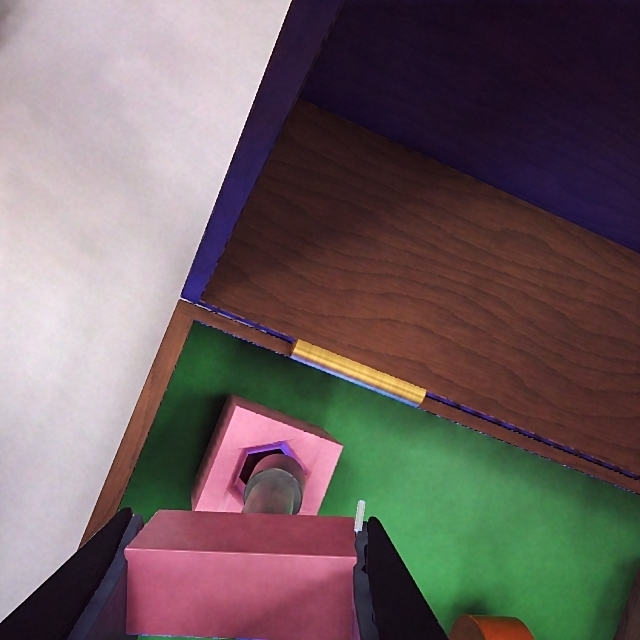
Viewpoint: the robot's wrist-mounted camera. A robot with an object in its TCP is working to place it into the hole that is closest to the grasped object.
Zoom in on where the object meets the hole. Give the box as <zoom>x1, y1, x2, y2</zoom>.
<zoom>190, 350, 390, 550</zoom>
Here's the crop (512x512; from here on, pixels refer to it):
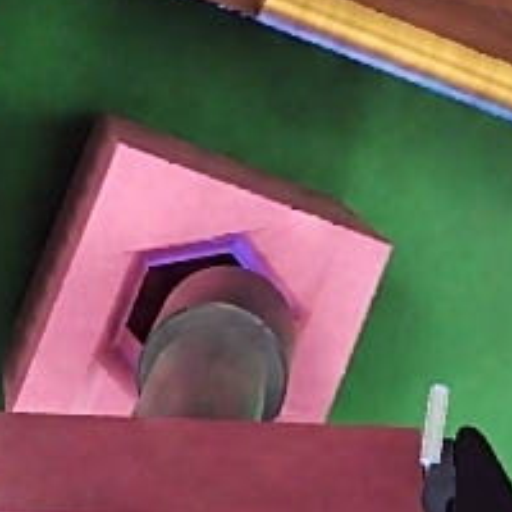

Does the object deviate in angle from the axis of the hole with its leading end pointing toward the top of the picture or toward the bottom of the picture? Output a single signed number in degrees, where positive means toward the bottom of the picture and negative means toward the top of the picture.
-1

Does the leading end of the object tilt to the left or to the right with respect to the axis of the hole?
right

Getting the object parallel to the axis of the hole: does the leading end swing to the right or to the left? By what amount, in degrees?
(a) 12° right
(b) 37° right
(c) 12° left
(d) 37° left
c

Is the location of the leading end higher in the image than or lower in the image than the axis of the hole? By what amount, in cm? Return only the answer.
0.2 cm higher

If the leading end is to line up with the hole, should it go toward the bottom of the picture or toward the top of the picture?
down
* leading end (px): [227, 333]
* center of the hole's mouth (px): [203, 335]
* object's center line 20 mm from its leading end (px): [204, 400]
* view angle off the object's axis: 14°
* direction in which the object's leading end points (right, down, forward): [0.03, -0.03, 1.00]

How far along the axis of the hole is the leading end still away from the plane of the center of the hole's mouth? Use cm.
Unclear when looking along the axis: probably 0.6 to 2.4 cm. A side view would settle it.
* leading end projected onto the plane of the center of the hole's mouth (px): [214, 311]
